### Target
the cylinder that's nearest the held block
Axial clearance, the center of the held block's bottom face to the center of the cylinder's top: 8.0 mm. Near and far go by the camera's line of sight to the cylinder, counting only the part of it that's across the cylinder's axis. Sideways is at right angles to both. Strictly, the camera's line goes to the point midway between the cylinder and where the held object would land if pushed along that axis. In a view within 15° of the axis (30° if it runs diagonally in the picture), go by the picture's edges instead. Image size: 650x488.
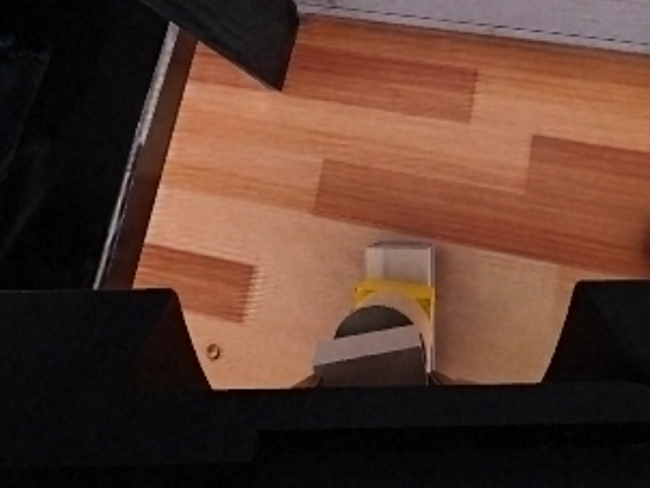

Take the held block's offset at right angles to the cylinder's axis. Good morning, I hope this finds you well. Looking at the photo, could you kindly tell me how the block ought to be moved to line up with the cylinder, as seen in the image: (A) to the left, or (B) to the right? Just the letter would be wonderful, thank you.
A
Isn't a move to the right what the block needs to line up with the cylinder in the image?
No
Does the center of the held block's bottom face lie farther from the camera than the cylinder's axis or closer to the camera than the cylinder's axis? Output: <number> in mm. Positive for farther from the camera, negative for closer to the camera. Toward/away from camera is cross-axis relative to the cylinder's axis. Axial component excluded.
4
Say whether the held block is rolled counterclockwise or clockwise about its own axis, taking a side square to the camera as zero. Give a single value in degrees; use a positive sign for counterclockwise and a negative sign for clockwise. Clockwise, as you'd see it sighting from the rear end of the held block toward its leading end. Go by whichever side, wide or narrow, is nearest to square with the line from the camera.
8
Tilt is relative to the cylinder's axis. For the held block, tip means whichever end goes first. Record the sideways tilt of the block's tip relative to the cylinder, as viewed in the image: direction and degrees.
Left, 13°
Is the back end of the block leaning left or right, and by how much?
Right, 13°
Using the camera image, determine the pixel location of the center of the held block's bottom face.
(375, 383)
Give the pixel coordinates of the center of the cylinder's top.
(377, 357)
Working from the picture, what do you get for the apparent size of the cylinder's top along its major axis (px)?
109
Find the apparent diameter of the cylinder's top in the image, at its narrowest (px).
98
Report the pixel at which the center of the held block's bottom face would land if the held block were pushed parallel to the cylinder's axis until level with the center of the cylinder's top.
(379, 374)
